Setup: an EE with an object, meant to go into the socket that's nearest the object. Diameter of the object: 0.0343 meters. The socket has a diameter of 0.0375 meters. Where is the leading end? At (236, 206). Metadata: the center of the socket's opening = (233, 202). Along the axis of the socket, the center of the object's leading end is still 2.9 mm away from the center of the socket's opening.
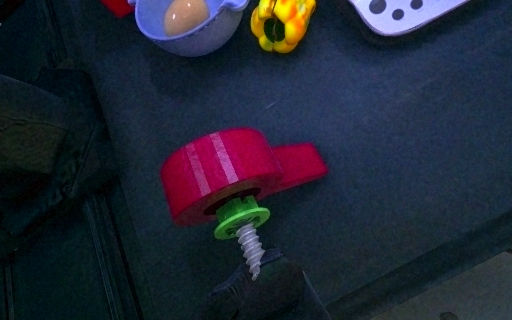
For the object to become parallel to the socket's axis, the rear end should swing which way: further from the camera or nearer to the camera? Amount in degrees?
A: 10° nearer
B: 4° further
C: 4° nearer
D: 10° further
D

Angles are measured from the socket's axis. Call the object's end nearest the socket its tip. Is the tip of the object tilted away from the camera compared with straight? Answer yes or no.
yes

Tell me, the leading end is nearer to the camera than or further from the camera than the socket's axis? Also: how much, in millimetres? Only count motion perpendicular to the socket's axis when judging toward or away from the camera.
Can't tell exactly from this view: probably between 2 mm nearer and 10 mm further. A closer look or another angle would help.

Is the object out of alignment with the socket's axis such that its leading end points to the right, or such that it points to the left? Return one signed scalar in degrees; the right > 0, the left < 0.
1
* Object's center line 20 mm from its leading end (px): (248, 237)
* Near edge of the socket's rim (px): (230, 194)
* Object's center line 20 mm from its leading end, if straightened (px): (248, 238)
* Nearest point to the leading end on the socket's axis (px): (235, 206)
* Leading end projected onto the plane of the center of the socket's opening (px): (234, 202)
